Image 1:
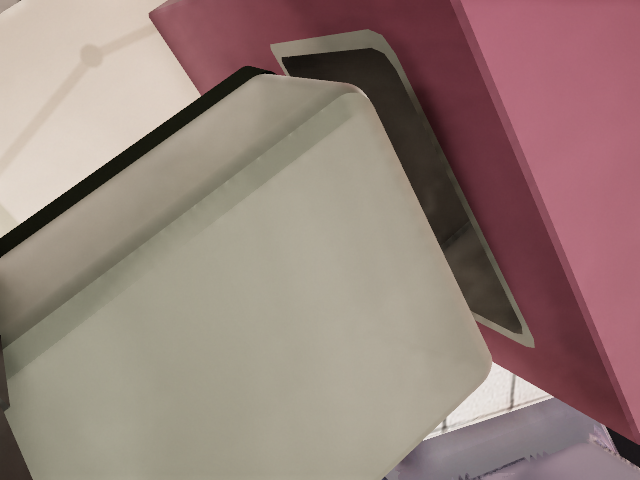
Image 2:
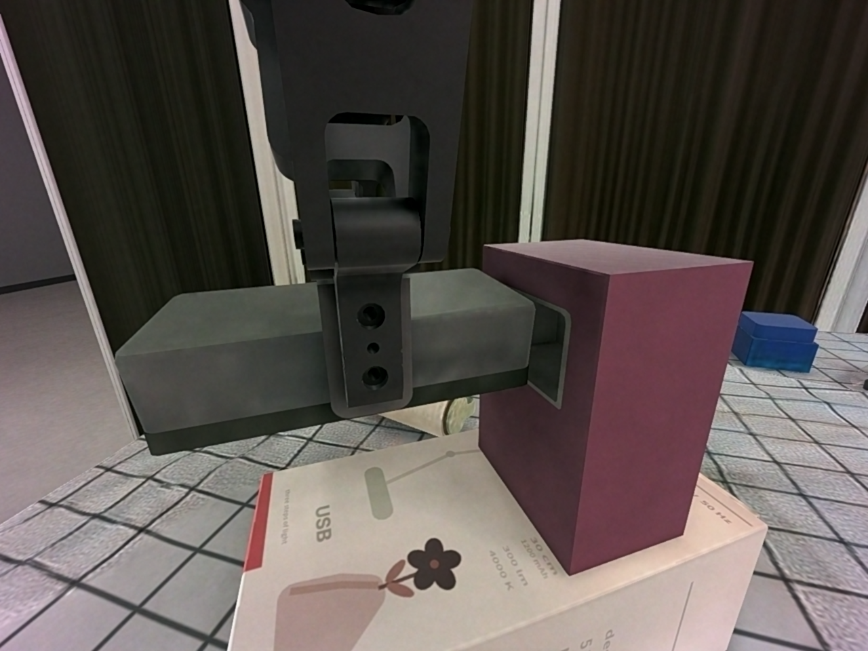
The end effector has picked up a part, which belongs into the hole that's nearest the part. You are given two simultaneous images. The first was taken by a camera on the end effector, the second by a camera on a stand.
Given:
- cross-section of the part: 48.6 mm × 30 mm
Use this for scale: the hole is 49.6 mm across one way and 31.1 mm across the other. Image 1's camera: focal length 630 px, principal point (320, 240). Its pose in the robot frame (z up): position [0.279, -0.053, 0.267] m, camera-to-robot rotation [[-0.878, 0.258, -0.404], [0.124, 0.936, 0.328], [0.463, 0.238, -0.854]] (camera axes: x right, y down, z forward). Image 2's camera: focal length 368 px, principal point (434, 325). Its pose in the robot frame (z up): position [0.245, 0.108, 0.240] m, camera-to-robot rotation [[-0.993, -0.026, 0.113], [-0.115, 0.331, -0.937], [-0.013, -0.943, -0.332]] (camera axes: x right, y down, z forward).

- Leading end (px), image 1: (378, 212)
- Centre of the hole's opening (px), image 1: (400, 193)
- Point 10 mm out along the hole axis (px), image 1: (352, 234)
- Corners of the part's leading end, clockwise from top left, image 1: (254, 59), (368, 76), (503, 365), (384, 289)
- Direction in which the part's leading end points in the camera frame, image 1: [0.76, -0.62, 0.22]
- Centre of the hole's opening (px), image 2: (521, 336)
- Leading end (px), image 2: (501, 320)
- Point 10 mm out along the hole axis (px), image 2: (498, 339)
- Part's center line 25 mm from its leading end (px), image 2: (438, 328)
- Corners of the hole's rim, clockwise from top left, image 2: (493, 283), (566, 314), (557, 404), (491, 350)
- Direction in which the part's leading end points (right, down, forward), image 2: [0.95, -0.13, 0.28]
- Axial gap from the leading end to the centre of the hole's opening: 7 mm
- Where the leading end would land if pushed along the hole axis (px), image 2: (517, 318)
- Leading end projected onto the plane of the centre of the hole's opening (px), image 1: (414, 182)

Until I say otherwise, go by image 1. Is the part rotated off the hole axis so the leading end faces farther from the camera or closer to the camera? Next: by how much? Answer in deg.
0.6 degrees closer

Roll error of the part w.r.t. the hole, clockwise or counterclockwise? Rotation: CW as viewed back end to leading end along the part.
Clockwise

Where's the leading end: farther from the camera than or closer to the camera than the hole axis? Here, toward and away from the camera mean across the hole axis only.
Closer

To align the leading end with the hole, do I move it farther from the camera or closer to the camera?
Farther

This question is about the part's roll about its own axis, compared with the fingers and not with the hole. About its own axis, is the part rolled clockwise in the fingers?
Yes

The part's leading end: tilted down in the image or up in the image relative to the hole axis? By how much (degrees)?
0.6 degrees down

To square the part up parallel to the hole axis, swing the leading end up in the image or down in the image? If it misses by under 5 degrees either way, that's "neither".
neither
